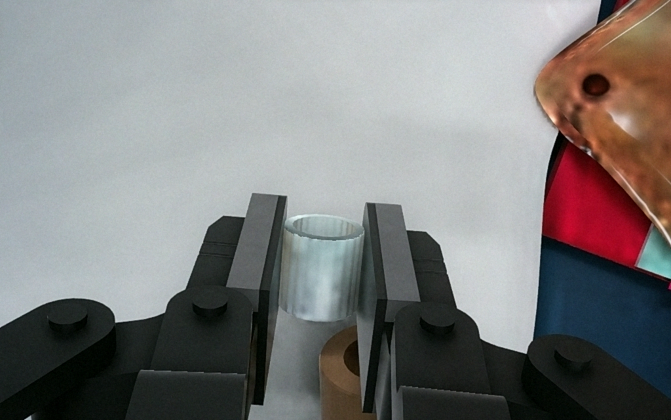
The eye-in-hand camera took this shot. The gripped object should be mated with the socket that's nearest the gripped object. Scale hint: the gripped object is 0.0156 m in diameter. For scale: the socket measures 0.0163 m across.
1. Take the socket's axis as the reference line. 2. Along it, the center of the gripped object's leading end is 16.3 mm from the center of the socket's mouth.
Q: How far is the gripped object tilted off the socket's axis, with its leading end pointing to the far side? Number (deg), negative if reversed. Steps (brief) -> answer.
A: Leading end at [317, 306]
10 mm back along its center line: [321, 258]
If it were straight, that would be at [315, 261]
The difference has a component of 4.2 px to the far side
At about 2.62 px/mm, that's 4.2 / 2.62 = 1.6 mm
Its back end leans asin(1.6 / 10) = 9° that way, so its leading end points to the near side
=> -9
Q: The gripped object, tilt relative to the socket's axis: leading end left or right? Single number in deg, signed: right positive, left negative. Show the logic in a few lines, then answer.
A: Leading end at [317, 306]
10 mm back along its center line: [321, 258]
If it were straight, that would be at [315, 261]
The difference has a component of 5.9 px right
At about 5.23 px/mm, that's 5.9 / 5.23 = 1.1 mm
Its back end leans asin(1.1 / 10) = 6° that way, so its leading end points left
=> -6
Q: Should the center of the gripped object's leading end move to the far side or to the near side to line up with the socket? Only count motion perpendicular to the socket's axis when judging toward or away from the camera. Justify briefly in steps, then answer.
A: Leading end at [317, 306], socket at [382, 357]
Gap along the axis ≈ 16.3 mm
Pushed straight in, it lands at [320, 373]
Its miss has a component of 15.3 px to the near side
Scale that way ≈ 2.99 px/mm
Offset = 15.3 / 2.99 = 5.1 mm
=> far side
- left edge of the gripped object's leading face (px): [277, 302]
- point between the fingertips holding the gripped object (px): [322, 259]
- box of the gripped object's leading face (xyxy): [277, 290, 357, 323]
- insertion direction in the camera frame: [0.03, 0.90, 0.44]
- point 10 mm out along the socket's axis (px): [382, 317]
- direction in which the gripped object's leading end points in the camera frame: [-0.09, 0.95, 0.29]
